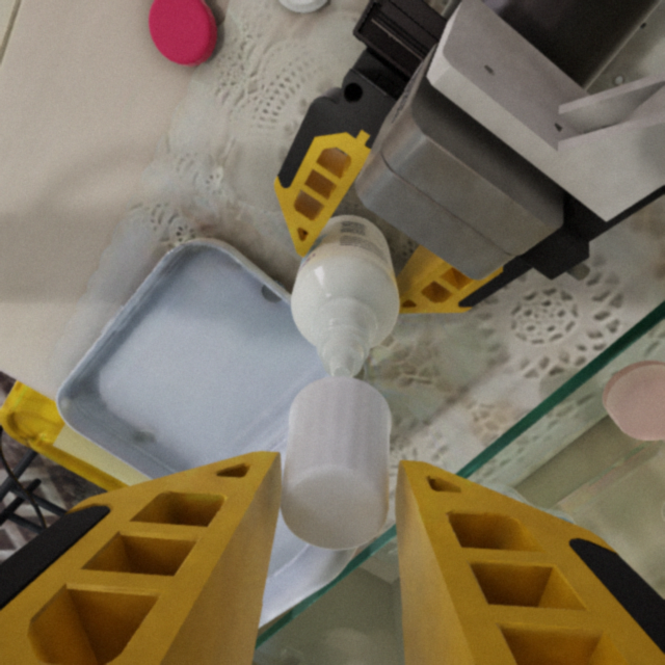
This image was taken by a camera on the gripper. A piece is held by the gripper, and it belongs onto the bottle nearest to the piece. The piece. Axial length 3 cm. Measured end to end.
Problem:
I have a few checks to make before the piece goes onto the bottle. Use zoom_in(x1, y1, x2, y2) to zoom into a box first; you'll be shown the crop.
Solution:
zoom_in(180, 290, 480, 590)
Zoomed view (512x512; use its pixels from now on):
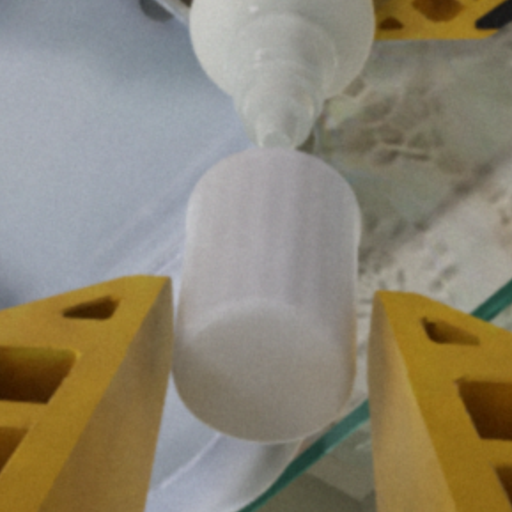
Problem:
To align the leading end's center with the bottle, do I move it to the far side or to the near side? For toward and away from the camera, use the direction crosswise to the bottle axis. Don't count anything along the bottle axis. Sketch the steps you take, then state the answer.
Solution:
Leading end at [273, 221], bottle at [276, 142]
Gap along the axis ≈ 30.1 mm
Pushed straight on, it lands at [280, 115]
Its miss has a component of 28.0 px to the near side
Scale that way ≈ 4.77 px/mm
Offset = 28.0 / 4.77 = 5.9 mm
Answer: far side
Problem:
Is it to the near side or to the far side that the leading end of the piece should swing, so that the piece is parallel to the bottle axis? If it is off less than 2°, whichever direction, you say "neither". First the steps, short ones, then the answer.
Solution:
Leading end at [273, 221]
30 mm back along its center line: [262, 378]
If it were straight, that would be at [262, 394]
The difference has a component of 15.1 px to the near side
At about 6.5 px/mm, that's 15.1 / 6.5 = 2.3 mm
Its tail end leans asin(2.3 / 30) = 4° that way, so its leading end points to the far side
Answer: near side
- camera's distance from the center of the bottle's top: 14.1 cm
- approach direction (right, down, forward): [0.05, -0.46, 0.89]
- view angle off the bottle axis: 32°
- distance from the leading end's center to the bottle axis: 5.9 mm
